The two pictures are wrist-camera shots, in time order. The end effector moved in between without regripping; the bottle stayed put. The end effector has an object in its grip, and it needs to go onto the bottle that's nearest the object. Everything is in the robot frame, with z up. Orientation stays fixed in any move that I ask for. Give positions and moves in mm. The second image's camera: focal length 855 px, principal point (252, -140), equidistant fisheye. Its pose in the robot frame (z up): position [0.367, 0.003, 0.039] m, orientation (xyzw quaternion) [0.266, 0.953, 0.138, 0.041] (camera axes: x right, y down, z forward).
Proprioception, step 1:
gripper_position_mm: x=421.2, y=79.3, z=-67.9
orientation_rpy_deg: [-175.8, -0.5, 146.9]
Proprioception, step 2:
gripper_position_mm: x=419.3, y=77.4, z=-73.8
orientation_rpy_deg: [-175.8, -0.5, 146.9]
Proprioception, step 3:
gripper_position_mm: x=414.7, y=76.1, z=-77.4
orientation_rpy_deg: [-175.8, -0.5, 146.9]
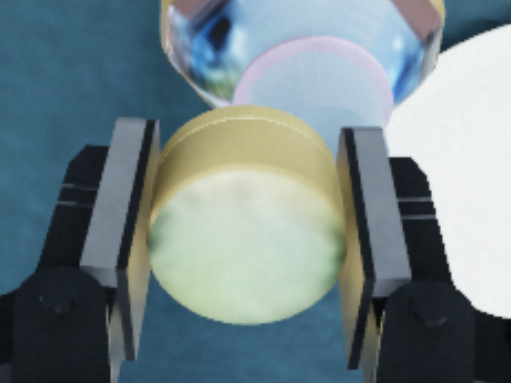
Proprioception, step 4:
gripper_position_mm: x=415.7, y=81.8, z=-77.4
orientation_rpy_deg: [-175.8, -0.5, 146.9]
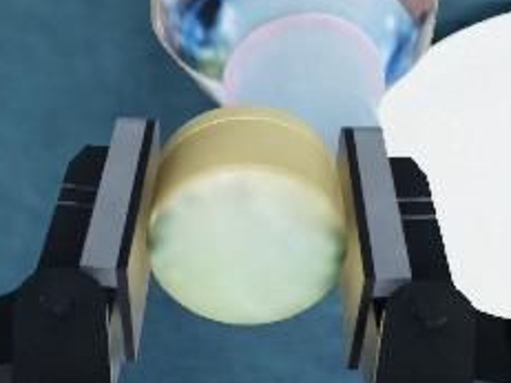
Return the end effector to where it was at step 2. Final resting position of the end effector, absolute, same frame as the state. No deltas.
x=419.3, y=77.4, z=-73.8

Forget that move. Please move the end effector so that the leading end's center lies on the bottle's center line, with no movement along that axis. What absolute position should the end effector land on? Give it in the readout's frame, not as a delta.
x=405.5, y=87.9, z=-77.4

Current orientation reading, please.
[-175.8, -0.5, 146.9]

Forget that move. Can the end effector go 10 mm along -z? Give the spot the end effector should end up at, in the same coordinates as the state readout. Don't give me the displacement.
x=415.7, y=81.8, z=-87.4
